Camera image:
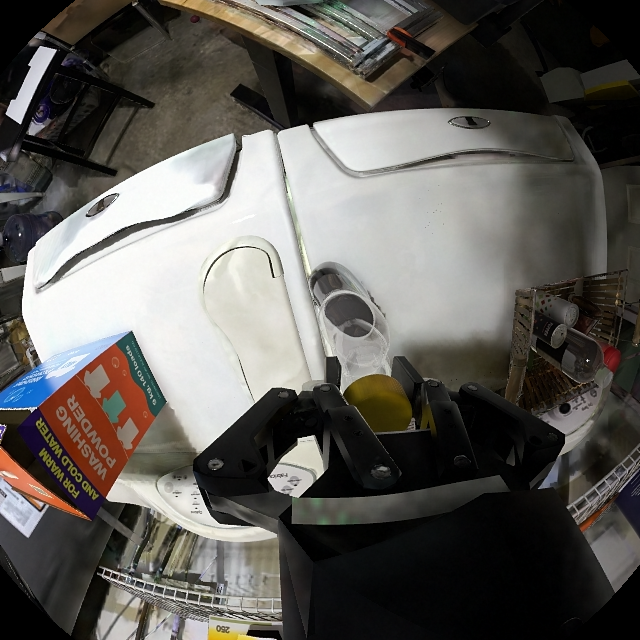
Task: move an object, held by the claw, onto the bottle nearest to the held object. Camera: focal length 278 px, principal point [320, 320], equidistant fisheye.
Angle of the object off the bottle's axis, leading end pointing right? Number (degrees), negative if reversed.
-1
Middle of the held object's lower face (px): [372, 402]
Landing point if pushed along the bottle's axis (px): [363, 373]

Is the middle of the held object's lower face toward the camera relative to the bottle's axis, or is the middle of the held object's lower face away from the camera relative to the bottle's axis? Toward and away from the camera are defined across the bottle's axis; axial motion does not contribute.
Toward
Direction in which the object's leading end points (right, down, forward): [-0.02, -0.32, 0.95]
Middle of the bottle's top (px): [371, 382]
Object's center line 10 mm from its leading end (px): [376, 413]

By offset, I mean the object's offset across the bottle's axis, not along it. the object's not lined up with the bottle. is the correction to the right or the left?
to the right

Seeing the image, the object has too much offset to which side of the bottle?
The left
